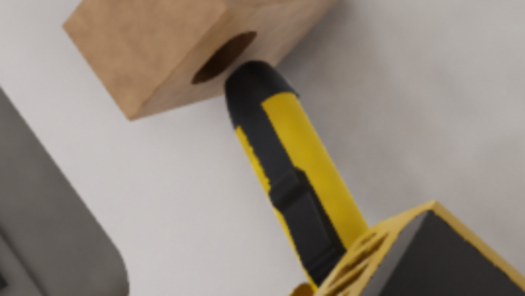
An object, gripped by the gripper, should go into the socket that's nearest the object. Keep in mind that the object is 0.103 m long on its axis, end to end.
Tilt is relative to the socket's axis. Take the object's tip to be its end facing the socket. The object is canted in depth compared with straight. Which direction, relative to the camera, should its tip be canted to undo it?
Toward the camera
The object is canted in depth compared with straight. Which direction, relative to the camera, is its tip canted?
Away from the camera
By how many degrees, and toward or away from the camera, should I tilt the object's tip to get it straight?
10.4 degrees, toward the camera.
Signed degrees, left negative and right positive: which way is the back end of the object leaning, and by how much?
-8.4°
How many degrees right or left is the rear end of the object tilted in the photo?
8.4° left.
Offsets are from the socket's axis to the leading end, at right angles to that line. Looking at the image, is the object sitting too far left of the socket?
No
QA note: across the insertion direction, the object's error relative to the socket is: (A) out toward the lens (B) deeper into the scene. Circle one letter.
B
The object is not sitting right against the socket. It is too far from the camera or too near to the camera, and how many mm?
Too far from the camera, by 9.8 mm.
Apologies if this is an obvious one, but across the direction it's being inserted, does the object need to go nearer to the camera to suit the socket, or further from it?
nearer
